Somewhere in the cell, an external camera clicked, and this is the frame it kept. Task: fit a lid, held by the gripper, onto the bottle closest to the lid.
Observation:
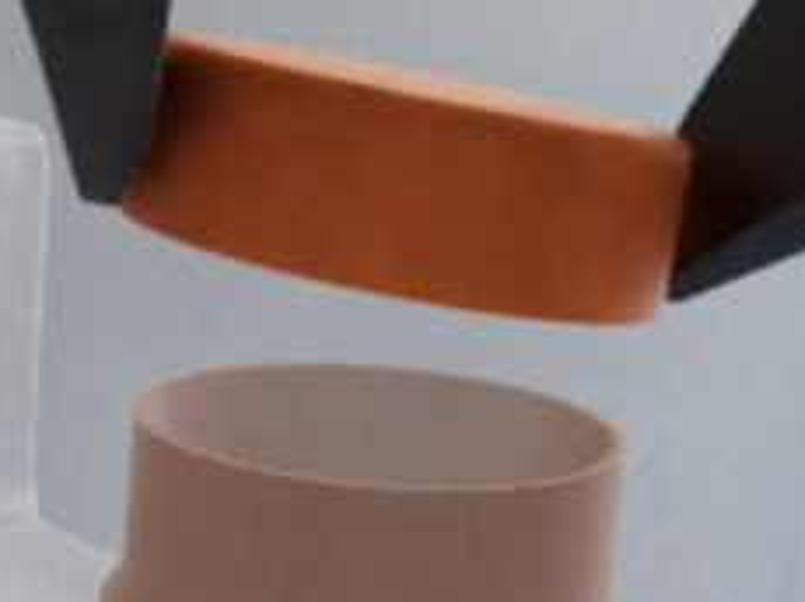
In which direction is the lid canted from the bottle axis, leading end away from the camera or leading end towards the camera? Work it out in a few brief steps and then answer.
If it were straight, the lid would be seen about 80° from end-on
It's seen about 83° from end-on
Its back end leans 83 - 80 = 3° away from the camera, so its leading end points towards the camera
Answer: Towards

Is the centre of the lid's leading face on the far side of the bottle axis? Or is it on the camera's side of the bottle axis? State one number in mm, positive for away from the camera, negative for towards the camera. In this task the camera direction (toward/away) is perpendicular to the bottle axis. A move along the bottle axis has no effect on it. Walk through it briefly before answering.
Leading end at (392, 257), bottle at (382, 419)
Gap along the axis ≈ 15.1 mm
Pushed straight on, it lands at (379, 401)
Its miss has a component of 17.7 px away from the camera
Scale that way ≈ 2.42 px/mm
Offset = 17.7 / 2.42 = 7.3 mm
Answer: 7.3

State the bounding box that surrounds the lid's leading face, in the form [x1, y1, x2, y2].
[117, 196, 661, 326]

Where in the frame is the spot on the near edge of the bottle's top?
(376, 488)

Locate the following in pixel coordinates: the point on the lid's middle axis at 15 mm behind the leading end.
(421, 113)

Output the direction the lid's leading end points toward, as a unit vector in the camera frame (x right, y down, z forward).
[-0.20, 0.98, 0.06]
